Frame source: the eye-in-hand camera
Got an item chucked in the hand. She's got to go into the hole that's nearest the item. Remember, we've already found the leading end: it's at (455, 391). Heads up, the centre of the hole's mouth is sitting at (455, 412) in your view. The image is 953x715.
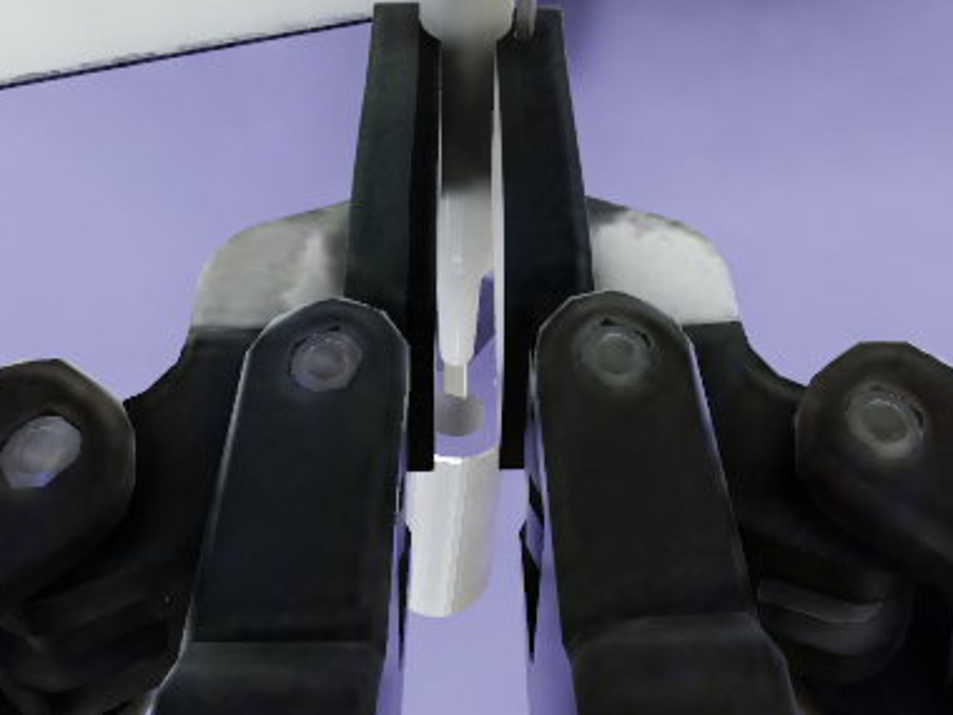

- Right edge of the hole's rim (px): (484, 415)
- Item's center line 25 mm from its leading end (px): (459, 253)
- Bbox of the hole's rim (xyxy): [426, 389, 484, 436]
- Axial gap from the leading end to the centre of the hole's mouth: 9.3 mm
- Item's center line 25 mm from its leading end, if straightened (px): (474, 224)
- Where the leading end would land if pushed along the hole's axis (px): (449, 450)
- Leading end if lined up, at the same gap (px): (461, 355)
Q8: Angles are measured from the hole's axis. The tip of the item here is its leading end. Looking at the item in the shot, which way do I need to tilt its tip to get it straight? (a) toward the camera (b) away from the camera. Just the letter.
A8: a
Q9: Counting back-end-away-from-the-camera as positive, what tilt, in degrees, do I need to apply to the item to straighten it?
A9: 10.6 degrees
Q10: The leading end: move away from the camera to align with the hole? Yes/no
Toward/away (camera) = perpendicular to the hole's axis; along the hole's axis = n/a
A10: Yes
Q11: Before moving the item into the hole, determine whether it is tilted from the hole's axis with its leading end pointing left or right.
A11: Right
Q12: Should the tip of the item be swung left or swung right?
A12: It should be swung left.
